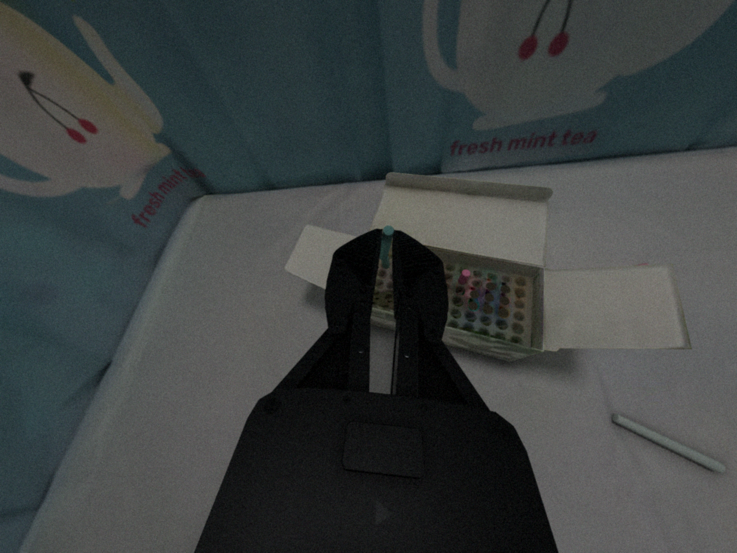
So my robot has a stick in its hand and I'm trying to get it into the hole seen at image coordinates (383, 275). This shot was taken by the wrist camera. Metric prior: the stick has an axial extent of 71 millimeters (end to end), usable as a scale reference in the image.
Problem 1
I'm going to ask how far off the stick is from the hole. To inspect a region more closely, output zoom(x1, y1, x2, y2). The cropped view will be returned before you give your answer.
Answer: zoom(330, 210, 430, 310)
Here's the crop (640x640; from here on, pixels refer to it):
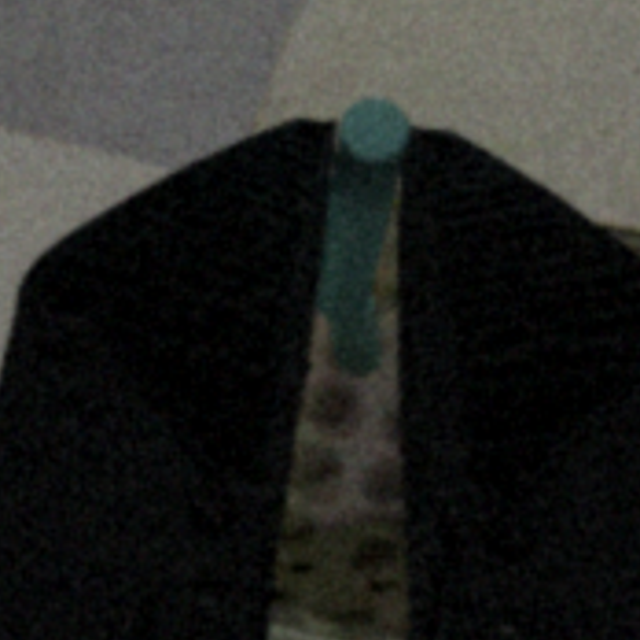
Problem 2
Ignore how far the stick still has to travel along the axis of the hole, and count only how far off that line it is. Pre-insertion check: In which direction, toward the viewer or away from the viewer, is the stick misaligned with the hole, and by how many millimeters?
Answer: Away from the viewer, 6.8 mm
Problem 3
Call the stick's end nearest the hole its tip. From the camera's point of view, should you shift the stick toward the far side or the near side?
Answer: The near side
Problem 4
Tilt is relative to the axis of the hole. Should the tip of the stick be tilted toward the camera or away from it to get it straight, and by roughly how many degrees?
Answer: Toward the camera, 16.5°
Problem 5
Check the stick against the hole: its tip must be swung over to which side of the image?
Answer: Right
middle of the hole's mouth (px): [340, 416]
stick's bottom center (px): [342, 297]
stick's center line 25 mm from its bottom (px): [351, 249]
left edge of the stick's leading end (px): [315, 301]
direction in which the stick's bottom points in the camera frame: [0.01, 0.18, 0.98]
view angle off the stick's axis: 15.7 degrees
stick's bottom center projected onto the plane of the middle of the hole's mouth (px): [356, 377]
